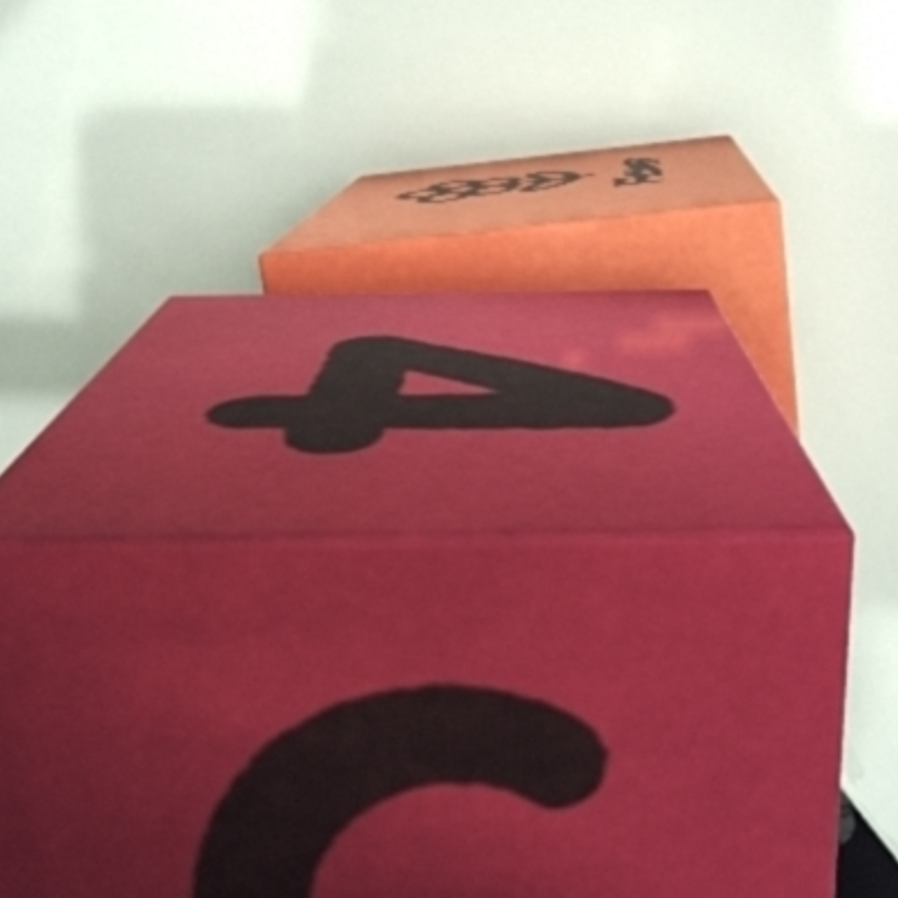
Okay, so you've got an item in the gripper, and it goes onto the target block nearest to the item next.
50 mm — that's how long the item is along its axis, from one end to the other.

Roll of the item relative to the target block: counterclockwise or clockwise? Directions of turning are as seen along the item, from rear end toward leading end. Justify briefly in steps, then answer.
Across its leading end, its midline runs from (186, 542) to (704, 535)
Matched to the target block, that would run from (190, 569) to (703, 508)
So it's rolled about 7° clockwise
So: clockwise
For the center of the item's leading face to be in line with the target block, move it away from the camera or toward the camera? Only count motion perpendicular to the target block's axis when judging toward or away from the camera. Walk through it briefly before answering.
Leading end at (445, 538), target block at (543, 471)
Gap along the axis ≈ 3.9 mm
Pushed straight on, it lands at (450, 522)
Its miss has a component of 70.1 px away from the camera
Scale that way ≈ 9.43 px/mm
Offset = 70.1 / 9.43 = 7.4 mm
So: toward
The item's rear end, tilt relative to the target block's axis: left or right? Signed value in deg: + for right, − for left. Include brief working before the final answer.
Leading end at (445, 538)
30 mm back along its center line: (427, 722)
If it were straight, that would be at (393, 712)
The difference has a component of 35.6 px right
At about 13.53 px/mm, that's 35.6 / 13.53 = 2.6 mm
Its rear end leans asin(2.6 / 30) = 5° that way, so its leading end points left
So: 5
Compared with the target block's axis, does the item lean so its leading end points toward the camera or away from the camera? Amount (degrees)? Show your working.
Leading end at (445, 538)
30 mm back along its center line: (427, 722)
If it were straight, that would be at (393, 712)
The difference has a component of 3.0 px away from the camera
At about 12.08 px/mm, that's 3.0 / 12.08 = 0.2 mm
Its rear end leans asin(0.2 / 30) = 0° that way
So: 0°
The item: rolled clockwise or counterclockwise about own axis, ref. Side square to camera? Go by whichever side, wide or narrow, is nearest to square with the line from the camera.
counterclockwise
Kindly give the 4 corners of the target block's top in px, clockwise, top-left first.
(253, 252), (783, 195), (823, 682), (331, 716)
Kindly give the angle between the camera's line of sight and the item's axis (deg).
26°
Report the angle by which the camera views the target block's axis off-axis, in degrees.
22°
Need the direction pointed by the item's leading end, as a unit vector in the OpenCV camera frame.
[-0.01, -0.24, 0.97]
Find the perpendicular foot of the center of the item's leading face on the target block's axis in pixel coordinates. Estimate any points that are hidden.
(541, 487)
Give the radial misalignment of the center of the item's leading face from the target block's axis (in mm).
10.8 mm
